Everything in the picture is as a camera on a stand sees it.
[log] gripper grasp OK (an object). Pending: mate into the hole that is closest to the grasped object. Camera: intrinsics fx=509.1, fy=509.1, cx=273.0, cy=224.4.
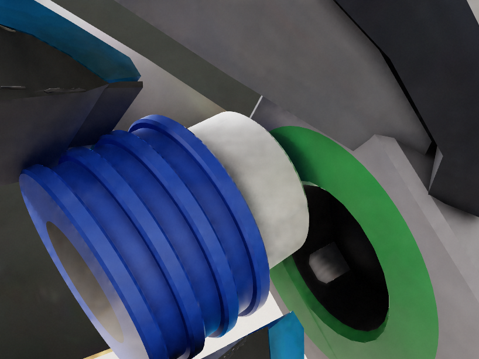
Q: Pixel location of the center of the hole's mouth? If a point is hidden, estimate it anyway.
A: (324, 261)
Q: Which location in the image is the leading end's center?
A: (257, 183)
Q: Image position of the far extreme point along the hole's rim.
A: (290, 271)
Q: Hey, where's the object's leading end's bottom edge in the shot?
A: (297, 249)
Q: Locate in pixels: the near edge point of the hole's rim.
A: (371, 248)
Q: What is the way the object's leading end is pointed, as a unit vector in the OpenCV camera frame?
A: [0.74, -0.47, 0.48]
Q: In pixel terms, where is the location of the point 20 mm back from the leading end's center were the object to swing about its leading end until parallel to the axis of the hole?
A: (170, 222)
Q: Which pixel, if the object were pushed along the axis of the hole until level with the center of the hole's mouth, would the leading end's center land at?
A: (274, 175)
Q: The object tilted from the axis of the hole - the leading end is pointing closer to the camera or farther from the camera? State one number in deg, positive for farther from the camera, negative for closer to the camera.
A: +3
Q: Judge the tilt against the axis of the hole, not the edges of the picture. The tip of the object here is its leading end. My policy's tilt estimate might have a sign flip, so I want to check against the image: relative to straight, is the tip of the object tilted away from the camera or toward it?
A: The tip is tilted away from the camera.
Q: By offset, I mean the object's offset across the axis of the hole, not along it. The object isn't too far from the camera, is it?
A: Yes, it is.
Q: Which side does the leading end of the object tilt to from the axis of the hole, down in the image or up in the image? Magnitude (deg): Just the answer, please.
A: 6° up
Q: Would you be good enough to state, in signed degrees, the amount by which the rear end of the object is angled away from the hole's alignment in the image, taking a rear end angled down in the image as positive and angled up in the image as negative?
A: +6°
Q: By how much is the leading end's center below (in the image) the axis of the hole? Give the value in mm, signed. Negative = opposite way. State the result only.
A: -20.7
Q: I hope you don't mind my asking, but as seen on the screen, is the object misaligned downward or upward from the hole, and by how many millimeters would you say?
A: Upward, 20.7 mm
